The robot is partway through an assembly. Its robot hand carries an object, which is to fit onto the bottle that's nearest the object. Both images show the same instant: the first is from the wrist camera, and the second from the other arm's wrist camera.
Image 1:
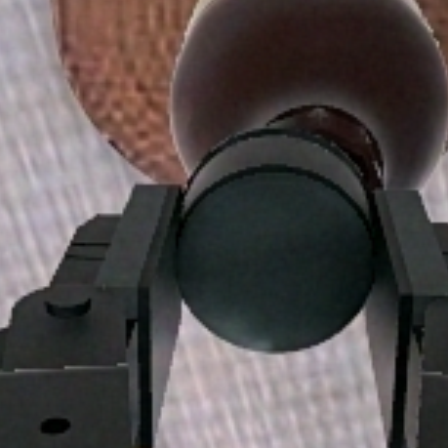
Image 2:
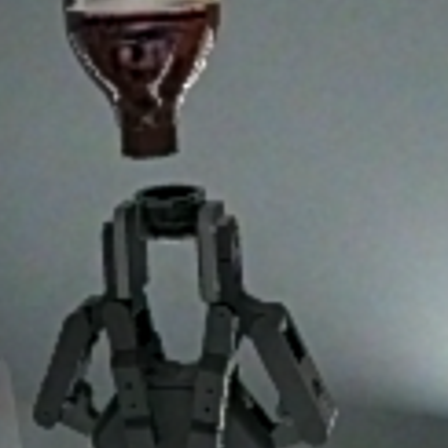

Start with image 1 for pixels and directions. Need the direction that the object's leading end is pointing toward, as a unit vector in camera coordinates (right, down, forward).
[0.02, -0.31, 0.95]
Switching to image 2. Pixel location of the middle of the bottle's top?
(149, 153)
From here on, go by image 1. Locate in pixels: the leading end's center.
(276, 217)
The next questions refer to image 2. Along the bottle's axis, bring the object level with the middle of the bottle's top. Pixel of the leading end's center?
(167, 152)
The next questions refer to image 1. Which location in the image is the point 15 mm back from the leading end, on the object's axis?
(274, 258)
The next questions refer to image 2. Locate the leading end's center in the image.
(169, 192)
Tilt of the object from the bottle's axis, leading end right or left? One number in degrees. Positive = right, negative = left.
0.0
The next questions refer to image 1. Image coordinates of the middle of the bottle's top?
(316, 194)
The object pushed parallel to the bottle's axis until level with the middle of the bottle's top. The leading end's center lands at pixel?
(277, 181)
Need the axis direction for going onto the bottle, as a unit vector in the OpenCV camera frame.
[0.01, -0.30, 0.95]
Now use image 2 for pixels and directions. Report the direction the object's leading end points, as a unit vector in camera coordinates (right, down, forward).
[-0.03, -0.97, -0.24]
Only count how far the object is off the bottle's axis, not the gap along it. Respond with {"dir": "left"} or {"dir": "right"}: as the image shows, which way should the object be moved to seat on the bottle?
{"dir": "left"}
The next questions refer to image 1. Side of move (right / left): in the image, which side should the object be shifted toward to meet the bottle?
Right
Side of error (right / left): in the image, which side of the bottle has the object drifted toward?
Left
